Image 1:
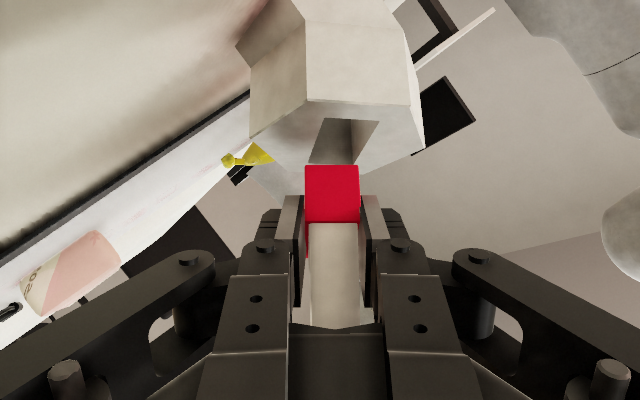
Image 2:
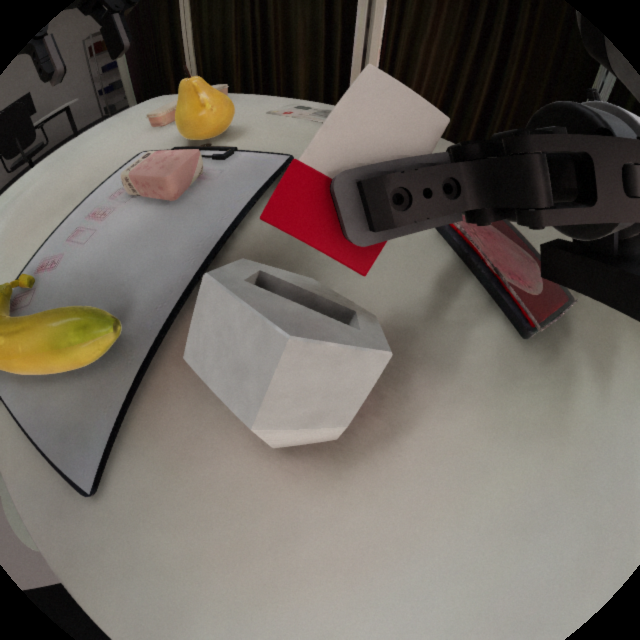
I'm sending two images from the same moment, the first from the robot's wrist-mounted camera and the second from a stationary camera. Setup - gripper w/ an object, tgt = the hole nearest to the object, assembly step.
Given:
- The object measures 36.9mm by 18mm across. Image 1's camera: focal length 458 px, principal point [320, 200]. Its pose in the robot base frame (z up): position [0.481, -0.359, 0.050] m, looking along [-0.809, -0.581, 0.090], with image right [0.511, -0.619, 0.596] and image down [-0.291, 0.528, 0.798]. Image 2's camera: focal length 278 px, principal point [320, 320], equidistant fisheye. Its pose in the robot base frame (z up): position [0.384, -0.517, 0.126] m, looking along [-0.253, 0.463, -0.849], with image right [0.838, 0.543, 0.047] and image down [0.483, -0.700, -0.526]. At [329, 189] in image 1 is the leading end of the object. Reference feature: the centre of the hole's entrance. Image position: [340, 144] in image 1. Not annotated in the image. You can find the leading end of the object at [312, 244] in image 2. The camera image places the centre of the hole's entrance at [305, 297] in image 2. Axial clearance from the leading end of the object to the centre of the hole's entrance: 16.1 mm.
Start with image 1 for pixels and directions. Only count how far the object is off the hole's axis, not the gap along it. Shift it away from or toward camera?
Toward
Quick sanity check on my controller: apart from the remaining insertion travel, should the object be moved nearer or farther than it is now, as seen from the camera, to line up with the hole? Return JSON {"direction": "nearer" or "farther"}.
{"direction": "nearer"}
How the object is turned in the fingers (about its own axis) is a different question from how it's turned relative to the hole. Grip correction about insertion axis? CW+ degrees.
-3°
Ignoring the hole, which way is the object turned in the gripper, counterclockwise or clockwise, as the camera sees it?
It's turned clockwise in the gripper.
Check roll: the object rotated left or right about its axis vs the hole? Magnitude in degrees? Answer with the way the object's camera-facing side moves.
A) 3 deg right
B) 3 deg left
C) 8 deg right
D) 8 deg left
D
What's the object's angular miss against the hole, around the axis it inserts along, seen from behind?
8 degrees counterclockwise
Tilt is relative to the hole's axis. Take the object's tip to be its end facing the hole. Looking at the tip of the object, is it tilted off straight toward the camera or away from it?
Away
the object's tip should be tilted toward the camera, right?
yes
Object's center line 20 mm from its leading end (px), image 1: [330, 240]
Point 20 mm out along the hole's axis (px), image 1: [342, 195]
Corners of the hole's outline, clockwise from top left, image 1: [324, 117], [380, 120], [353, 165], [307, 163]
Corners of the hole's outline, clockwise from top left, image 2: [243, 280], [260, 270], [355, 311], [360, 330]
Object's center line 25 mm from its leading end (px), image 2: [350, 180]
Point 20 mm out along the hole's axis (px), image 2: [330, 240]
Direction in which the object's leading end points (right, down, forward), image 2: [-0.50, 0.82, 0.28]
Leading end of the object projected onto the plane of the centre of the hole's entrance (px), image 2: [293, 288]
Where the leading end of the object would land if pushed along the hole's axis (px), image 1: [327, 149]
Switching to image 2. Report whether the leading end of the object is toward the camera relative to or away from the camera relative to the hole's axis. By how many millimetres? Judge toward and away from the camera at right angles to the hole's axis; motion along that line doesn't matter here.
Away, 4.0 mm
